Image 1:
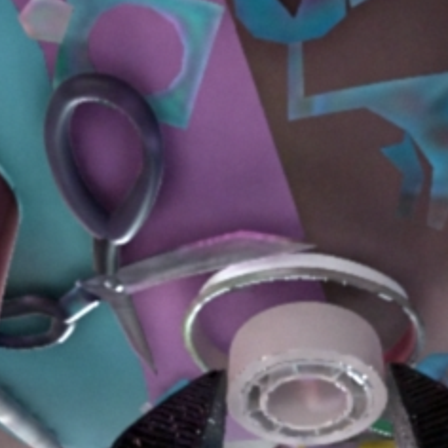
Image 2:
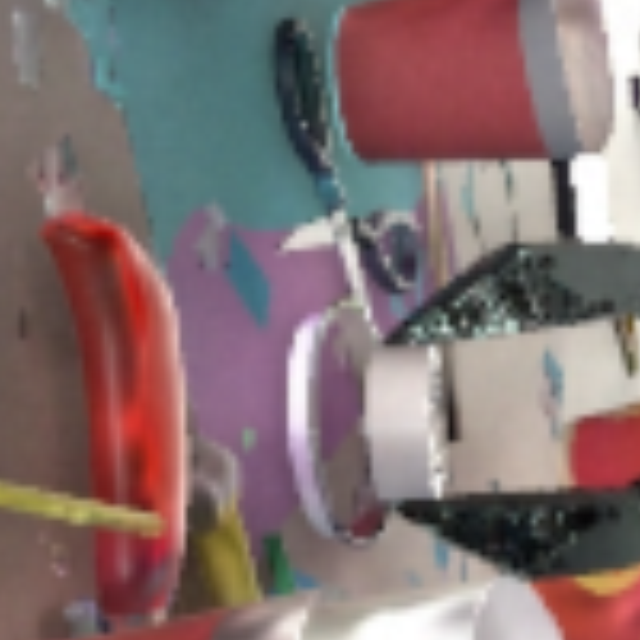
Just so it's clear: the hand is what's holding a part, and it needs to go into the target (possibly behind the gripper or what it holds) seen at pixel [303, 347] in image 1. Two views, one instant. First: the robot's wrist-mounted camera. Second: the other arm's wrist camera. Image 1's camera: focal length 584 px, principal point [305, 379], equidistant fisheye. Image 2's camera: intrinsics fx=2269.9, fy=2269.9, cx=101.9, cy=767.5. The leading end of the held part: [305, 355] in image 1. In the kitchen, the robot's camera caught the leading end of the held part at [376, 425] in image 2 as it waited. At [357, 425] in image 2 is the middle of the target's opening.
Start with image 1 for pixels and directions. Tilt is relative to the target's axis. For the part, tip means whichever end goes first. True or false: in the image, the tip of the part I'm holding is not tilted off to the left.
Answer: False
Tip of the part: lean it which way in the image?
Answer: Right
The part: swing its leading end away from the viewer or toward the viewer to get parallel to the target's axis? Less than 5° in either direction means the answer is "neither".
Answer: toward
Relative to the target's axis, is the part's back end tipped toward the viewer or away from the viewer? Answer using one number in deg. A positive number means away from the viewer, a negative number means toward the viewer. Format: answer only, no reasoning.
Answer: -11
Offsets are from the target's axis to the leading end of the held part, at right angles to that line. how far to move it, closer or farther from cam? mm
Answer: farther, 4.0 mm
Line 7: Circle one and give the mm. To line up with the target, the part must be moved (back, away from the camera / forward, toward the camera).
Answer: Back, away from the camera, 4.0 mm
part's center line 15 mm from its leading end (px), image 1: [306, 390]
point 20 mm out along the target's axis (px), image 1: [301, 398]
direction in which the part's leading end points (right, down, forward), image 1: [-0.02, -0.78, 0.63]
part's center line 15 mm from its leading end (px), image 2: [420, 422]
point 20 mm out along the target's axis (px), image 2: [413, 420]
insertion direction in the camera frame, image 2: [-0.90, 0.02, 0.43]
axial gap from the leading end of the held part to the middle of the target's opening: 5.6 mm
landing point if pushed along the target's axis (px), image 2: [361, 426]
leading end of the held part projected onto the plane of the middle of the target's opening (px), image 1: [306, 342]
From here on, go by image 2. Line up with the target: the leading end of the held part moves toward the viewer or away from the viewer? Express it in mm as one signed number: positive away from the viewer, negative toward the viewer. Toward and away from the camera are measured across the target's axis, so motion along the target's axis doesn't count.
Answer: -4.1
